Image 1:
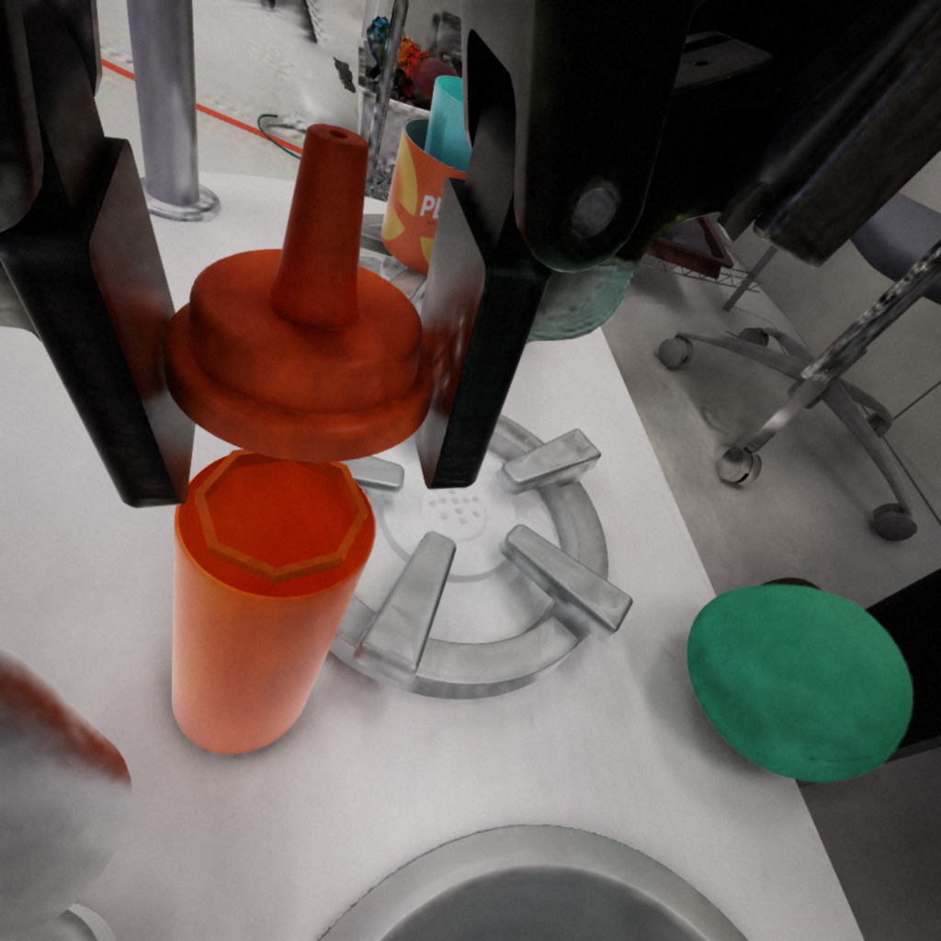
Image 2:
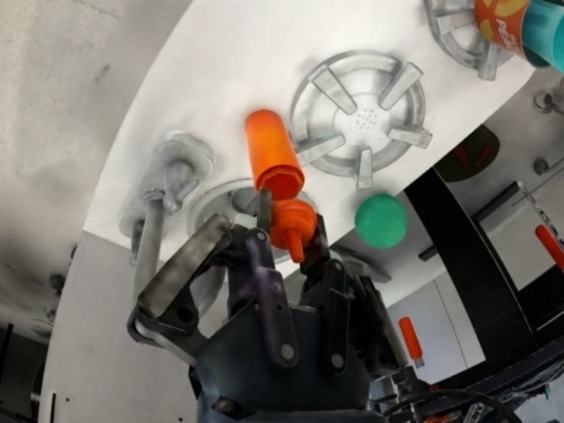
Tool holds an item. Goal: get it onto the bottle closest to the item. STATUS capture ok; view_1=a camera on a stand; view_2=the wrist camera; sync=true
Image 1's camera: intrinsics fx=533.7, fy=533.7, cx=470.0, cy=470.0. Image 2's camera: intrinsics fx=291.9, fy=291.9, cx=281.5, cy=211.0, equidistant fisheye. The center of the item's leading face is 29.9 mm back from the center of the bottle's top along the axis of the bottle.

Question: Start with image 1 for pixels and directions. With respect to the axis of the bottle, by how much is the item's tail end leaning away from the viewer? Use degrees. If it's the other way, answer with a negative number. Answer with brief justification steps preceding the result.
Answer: If it were straight, the item would be seen about 49° from end-on
It's seen about 52° from end-on
Its tail end leans 52 - 49 = 3° away from the viewer, so its leading end points toward the viewer
Answer: 3
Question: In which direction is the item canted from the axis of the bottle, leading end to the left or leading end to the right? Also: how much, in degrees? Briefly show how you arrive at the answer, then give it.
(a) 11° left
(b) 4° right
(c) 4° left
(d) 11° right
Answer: Leading end at [308, 377]
30 mm back along its center line: [321, 141]
If it were straight, that would be at [339, 152]
The difference has a component of 20.3 px to the left
At about 10.58 px/mm, that's 20.3 / 10.58 = 1.9 mm
Its tail end leans asin(1.9 / 30) = 4° that way, so its leading end points to the right
Answer: b
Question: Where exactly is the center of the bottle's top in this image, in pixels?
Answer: [286, 501]
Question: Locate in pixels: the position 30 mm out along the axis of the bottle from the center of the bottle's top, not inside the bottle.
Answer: [302, 375]
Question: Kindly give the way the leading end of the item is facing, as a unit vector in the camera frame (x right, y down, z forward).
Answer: [-0.25, 0.68, 0.69]
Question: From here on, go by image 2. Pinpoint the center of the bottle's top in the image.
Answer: [281, 187]
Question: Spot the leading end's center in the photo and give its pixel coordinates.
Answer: [288, 220]
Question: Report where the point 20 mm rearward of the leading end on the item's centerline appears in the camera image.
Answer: [292, 245]
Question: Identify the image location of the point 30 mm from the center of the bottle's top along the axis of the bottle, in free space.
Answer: [287, 220]
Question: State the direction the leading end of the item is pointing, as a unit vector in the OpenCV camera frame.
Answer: [-0.11, -0.66, 0.74]
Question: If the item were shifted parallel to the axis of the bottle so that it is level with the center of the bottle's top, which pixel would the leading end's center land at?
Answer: [282, 188]
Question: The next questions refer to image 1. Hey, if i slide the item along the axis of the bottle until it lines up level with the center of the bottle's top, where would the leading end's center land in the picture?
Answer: [290, 501]
